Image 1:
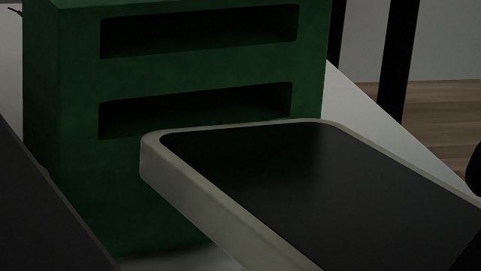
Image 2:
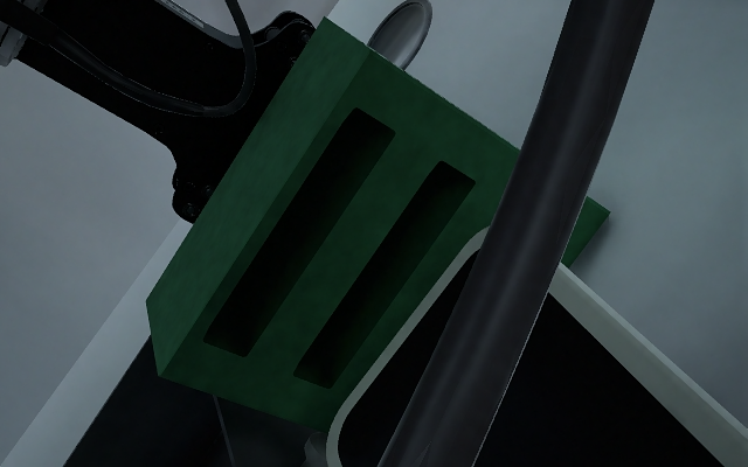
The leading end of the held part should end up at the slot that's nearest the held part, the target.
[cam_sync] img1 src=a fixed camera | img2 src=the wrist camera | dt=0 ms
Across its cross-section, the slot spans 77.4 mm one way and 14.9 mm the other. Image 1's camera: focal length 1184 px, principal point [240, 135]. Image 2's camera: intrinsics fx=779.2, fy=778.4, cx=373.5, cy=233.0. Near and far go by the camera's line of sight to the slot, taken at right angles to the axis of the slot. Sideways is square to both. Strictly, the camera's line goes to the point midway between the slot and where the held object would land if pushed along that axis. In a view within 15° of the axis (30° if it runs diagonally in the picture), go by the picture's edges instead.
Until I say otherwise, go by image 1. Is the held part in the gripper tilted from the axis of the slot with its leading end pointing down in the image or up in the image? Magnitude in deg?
Down, 4°
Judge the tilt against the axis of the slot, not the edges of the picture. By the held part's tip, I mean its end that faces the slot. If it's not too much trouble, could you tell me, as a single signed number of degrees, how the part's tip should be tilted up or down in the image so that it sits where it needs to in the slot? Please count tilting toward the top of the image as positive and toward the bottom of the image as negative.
+4°
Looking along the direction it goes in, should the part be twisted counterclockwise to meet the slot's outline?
Yes.
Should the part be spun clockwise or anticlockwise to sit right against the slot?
anticlockwise
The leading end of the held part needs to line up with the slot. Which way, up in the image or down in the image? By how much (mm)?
Up, 0.5 mm
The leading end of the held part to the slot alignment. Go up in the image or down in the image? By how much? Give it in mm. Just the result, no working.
Up, 0.5 mm
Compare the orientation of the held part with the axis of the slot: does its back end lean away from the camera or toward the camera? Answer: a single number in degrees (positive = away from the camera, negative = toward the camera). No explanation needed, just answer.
-3
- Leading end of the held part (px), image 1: [231, 140]
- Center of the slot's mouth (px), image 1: [198, 109]
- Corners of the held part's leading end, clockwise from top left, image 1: [147, 129], [312, 116], [309, 151], [145, 166]
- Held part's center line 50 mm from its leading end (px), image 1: [302, 189]
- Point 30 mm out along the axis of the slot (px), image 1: [234, 140]
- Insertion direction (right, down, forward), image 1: [-0.44, -0.38, 0.82]
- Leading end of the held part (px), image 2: [420, 335]
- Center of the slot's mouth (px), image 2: [382, 280]
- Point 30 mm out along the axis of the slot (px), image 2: [421, 335]
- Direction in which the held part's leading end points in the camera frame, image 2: [-0.27, -0.39, 0.88]
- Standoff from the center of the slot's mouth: 29.3 mm
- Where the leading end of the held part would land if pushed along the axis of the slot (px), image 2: [381, 281]
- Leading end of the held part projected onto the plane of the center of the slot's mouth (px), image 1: [197, 110]
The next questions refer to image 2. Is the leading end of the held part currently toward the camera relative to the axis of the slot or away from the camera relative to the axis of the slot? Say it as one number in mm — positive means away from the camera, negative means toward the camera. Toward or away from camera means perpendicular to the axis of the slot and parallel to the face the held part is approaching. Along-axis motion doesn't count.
+0.5
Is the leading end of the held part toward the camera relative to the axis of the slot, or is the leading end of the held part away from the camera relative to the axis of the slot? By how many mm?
Away, 0.5 mm
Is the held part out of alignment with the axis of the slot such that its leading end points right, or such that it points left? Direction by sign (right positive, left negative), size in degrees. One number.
+2
